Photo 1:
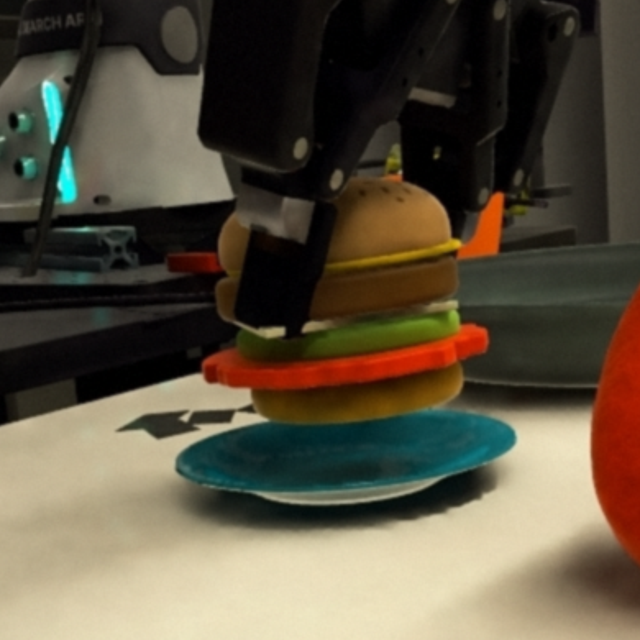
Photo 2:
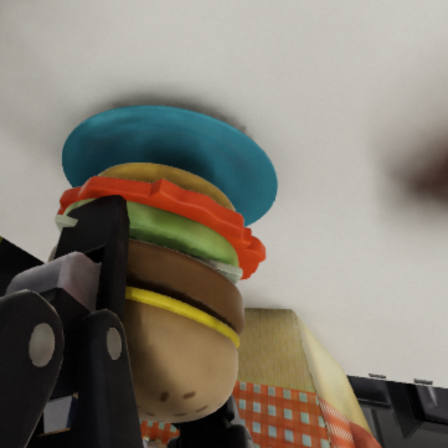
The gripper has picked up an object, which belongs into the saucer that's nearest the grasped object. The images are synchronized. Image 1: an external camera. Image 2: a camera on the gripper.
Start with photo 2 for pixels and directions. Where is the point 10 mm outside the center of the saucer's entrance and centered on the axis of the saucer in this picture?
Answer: (161, 207)
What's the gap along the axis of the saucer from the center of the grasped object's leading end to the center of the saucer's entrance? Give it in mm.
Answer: 10.9 mm
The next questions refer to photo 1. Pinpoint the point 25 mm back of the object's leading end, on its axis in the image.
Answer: (349, 320)
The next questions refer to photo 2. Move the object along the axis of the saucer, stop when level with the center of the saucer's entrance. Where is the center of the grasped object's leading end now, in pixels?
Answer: (165, 181)
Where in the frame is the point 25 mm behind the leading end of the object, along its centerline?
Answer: (149, 263)
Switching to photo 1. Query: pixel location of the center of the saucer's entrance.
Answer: (344, 444)
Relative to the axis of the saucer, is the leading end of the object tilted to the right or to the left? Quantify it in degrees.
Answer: 1.2° right
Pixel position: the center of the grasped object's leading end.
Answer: (358, 405)
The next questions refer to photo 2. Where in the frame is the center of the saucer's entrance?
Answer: (164, 187)
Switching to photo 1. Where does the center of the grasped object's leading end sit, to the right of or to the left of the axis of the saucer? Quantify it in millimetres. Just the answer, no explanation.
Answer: 4.8 mm right
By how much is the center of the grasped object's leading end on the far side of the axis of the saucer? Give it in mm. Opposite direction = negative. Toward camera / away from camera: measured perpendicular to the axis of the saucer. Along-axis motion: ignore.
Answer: 1.8
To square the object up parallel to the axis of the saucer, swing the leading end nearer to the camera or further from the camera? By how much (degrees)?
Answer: 1.3° further
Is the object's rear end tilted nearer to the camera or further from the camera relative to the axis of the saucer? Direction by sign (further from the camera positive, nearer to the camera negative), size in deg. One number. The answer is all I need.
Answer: 1.3
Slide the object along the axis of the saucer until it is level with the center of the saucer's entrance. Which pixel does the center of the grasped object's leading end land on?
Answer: (361, 442)
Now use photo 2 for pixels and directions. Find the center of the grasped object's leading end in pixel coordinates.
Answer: (161, 202)
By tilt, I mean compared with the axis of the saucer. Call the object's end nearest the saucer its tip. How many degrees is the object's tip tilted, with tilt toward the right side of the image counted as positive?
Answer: 1.6°
